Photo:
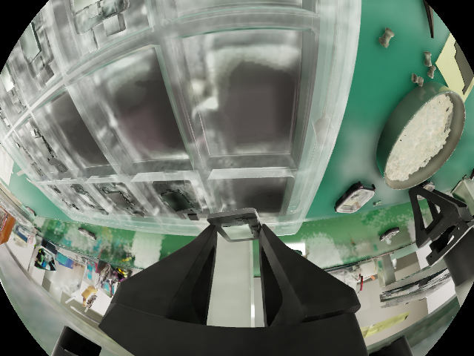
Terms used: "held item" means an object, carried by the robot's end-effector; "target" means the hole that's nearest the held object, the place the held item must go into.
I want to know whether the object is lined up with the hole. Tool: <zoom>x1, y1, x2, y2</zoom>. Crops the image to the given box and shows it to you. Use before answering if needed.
<zoom>150, 110, 330, 290</zoom>
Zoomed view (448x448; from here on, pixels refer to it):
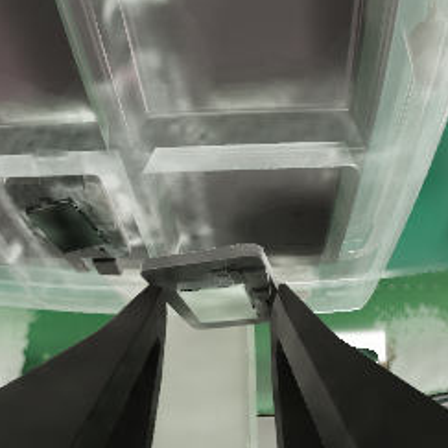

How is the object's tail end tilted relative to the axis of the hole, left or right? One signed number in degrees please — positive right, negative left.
-0.3

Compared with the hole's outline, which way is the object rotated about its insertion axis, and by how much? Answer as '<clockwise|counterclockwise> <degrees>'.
counterclockwise 14.1

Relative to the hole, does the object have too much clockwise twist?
No.

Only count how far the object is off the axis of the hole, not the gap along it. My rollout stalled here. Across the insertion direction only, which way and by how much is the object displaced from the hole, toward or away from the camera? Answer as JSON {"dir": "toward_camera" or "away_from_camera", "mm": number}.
{"dir": "away_from_camera", "mm": 2.6}

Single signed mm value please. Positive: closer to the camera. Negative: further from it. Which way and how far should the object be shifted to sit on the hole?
2.6

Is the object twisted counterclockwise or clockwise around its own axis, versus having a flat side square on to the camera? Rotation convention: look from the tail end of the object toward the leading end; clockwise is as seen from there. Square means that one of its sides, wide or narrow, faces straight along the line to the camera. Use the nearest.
Counterclockwise

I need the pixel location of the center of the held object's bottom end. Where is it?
(221, 287)

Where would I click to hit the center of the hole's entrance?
(254, 250)

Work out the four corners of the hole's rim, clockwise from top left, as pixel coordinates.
(144, 174), (361, 167), (324, 297), (184, 301)

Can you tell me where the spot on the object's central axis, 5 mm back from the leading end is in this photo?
(221, 305)

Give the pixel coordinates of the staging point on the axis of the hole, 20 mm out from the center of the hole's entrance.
(256, 322)

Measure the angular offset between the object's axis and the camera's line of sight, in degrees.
63.3

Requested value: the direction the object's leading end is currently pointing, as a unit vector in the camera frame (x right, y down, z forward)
[0.03, -0.74, 0.67]

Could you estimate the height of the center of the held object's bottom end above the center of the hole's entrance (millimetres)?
9.5

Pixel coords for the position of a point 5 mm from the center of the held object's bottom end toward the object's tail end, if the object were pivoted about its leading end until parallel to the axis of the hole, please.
(221, 305)

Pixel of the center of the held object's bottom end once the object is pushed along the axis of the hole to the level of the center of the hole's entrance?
(222, 256)
